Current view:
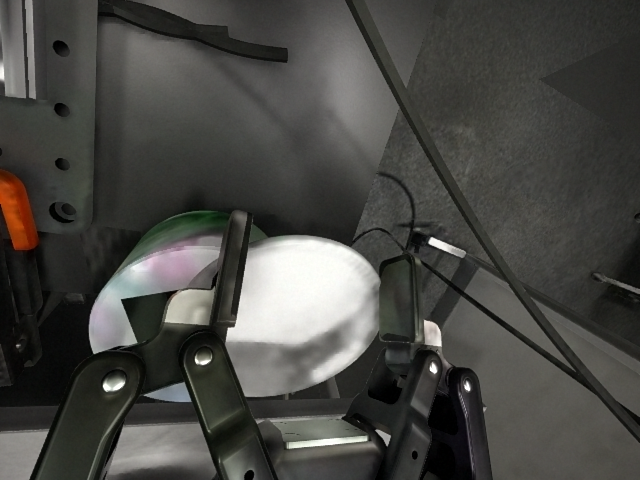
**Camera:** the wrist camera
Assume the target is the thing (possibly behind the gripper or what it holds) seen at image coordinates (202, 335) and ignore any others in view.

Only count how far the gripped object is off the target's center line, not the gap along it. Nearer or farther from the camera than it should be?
nearer

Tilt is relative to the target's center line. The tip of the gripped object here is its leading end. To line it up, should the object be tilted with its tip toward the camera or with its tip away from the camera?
Tilt it 7° with its tip away from the camera.

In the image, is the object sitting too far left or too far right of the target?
Right

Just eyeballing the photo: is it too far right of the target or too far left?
It's too far right.

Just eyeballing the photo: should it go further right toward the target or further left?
It should go further left.
